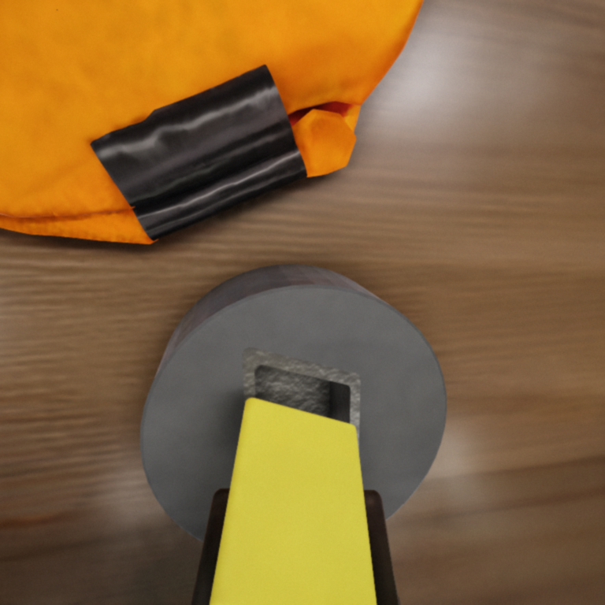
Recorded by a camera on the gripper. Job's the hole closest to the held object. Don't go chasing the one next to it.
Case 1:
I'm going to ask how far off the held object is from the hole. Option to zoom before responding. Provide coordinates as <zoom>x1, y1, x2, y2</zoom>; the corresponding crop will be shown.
<zoom>70, 245, 430, 605</zoom>
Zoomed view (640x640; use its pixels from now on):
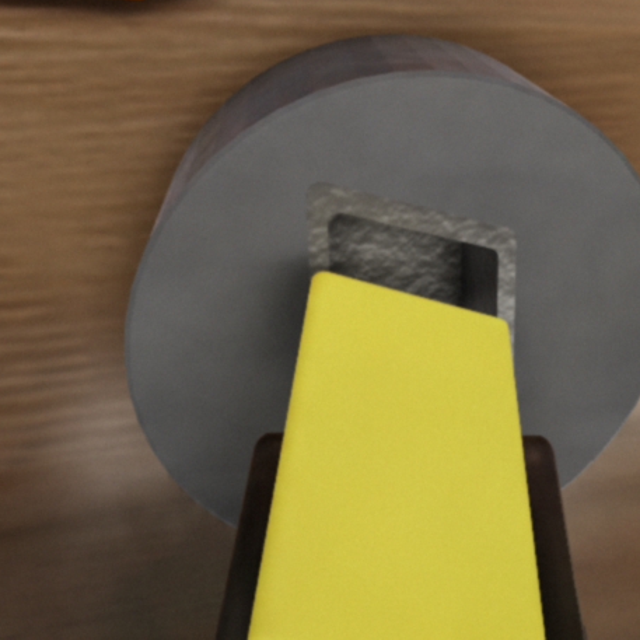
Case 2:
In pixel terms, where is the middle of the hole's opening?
(418, 341)
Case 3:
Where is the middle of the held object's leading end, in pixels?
(411, 379)
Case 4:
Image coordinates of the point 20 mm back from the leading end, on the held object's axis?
(408, 522)
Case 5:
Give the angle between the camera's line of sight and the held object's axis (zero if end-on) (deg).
57
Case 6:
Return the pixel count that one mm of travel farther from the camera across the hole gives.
5.0
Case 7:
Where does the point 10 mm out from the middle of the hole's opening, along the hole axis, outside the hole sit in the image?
(430, 379)
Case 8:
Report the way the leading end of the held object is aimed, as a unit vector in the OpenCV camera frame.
[0.02, -0.57, 0.82]
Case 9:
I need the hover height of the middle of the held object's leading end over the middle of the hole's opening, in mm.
13
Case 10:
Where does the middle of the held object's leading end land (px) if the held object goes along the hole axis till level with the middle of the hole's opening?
(397, 330)
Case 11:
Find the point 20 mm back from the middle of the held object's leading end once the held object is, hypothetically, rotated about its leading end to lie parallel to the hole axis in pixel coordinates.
(442, 485)
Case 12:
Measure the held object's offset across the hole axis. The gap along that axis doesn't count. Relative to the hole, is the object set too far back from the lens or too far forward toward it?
Too far forward toward the lens, 3 mm.
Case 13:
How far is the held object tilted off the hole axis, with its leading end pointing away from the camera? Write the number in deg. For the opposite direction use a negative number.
-16
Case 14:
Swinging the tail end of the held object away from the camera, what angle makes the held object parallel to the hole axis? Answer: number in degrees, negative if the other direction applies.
-16
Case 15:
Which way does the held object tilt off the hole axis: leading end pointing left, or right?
Right
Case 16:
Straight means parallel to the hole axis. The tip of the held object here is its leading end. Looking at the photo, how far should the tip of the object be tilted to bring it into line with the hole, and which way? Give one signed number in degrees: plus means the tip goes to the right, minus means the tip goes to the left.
-16°
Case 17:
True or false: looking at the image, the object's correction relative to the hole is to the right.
True
